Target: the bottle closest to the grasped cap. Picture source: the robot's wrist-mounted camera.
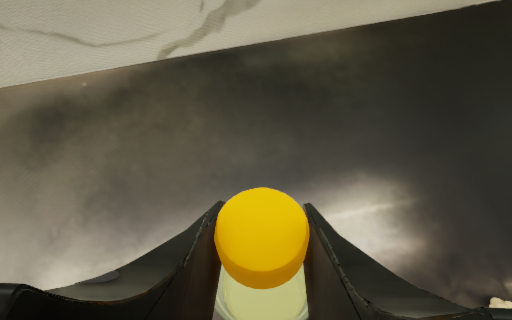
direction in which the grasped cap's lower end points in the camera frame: [0.03, 0.58, 0.82]
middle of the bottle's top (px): (262, 215)
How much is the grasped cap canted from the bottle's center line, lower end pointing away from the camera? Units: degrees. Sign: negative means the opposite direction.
-6
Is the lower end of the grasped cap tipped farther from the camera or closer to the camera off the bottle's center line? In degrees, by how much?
6 degrees closer
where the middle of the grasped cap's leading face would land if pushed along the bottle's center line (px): (262, 253)
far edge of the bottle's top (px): (262, 186)
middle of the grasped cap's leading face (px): (262, 244)
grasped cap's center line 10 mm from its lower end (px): (261, 233)
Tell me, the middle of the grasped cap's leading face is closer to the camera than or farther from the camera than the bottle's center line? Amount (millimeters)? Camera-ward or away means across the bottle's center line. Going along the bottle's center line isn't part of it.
17 mm closer
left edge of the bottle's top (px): (231, 215)
